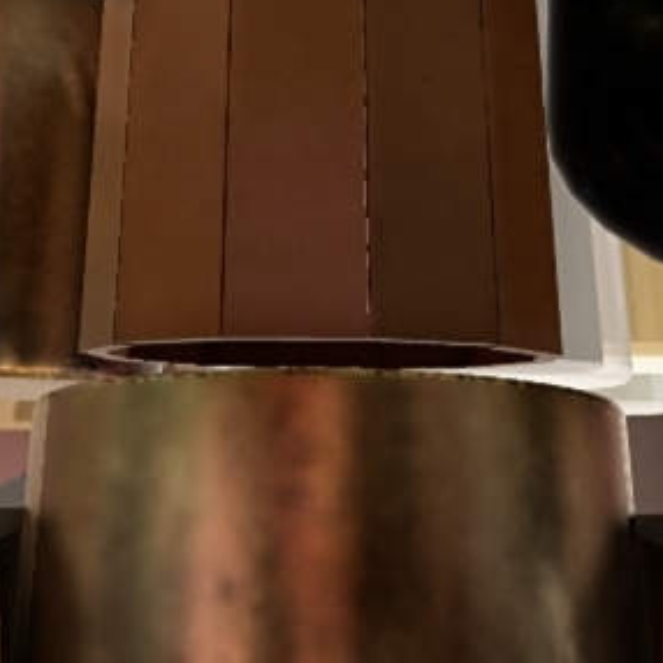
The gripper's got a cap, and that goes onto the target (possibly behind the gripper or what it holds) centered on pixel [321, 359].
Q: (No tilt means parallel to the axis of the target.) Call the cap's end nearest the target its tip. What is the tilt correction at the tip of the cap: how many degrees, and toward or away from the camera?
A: 5° toward the camera
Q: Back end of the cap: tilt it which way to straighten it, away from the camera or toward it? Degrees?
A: Away from the camera, 5°
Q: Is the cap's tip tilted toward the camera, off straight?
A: No.
